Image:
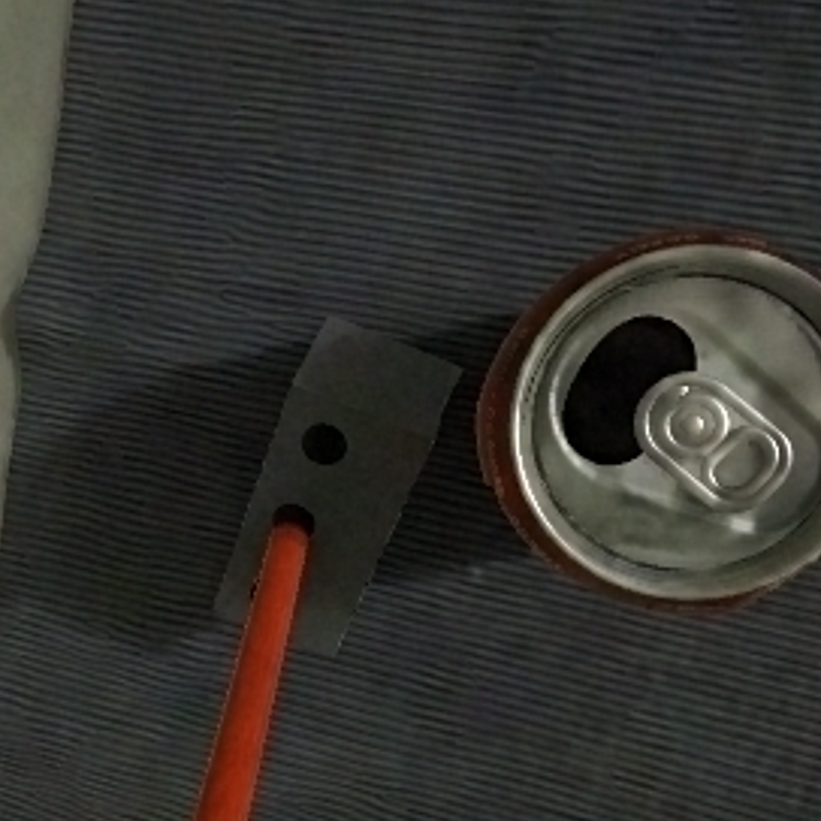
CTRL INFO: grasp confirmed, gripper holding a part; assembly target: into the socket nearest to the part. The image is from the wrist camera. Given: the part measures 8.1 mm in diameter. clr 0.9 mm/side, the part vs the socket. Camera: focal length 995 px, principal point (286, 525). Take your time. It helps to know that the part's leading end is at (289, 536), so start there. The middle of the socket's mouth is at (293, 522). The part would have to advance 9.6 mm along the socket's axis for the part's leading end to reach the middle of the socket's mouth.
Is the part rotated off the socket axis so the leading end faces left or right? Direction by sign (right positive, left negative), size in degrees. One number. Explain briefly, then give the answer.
Leading end at (289, 536)
50 mm back along its center line: (249, 703)
If it were straight, that would be at (226, 690)
The difference has a component of 26.1 px right
At about 5.75 px/mm, that's 26.1 / 5.75 = 4.5 mm
Its tail end leans asin(4.5 / 50) = 5° that way, so its leading end points left
So: -5
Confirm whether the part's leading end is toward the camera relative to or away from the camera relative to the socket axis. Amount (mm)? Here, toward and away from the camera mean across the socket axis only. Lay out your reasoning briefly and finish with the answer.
Leading end at (289, 536), socket at (293, 522)
Gap along the axis ≈ 9.6 mm
Pushed straight in, it lands at (299, 513)
Its miss has a component of 10.5 px toward the camera
Scale that way ≈ 3.7 px/mm
Offset = 10.5 / 3.7 = 2.8 mm
So: 2.8 mm toward
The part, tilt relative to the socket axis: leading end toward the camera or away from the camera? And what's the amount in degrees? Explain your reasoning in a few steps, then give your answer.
If it were straight, the part would be seen about 35° from end-on
It's seen about 37° from end-on
Its tail end leans 37 - 35 = 2° away from the camera, so its leading end points toward the camera
So: 2° toward
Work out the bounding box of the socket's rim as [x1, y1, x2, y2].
[272, 503, 315, 541]
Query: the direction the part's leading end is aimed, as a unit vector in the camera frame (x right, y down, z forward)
[0.14, -0.57, 0.81]
